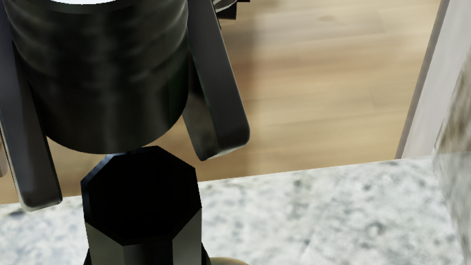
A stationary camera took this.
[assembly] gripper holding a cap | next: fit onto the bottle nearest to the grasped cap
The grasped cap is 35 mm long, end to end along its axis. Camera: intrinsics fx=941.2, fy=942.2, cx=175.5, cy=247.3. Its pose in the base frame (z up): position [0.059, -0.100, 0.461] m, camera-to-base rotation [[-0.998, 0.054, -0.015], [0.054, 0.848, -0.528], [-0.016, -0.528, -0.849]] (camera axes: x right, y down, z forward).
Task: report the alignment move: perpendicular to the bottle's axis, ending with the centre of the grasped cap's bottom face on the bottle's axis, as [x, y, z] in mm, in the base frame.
[-4.9, 9.6, 0.0]

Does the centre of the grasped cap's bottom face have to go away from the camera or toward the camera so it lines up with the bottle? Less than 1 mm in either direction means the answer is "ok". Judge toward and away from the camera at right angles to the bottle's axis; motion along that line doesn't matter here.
toward

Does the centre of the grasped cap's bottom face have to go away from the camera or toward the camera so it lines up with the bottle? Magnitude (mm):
toward, 9.9 mm

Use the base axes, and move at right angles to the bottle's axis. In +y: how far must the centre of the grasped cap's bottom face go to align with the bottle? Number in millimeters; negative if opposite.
+9.6

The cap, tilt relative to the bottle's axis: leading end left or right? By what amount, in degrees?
0 degrees

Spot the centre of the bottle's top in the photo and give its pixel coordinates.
(140, 194)

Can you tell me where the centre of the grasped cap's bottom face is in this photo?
(107, 89)

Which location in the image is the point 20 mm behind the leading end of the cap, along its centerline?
(97, 11)

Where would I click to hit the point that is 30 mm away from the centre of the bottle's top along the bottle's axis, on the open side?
(132, 95)

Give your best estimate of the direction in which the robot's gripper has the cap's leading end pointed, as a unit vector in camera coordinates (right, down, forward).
[0.02, 0.52, 0.85]

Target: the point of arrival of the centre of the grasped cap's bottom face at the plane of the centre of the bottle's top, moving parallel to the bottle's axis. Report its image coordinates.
(115, 157)

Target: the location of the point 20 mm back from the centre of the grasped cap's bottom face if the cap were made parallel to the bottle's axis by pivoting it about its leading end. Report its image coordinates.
(98, 10)
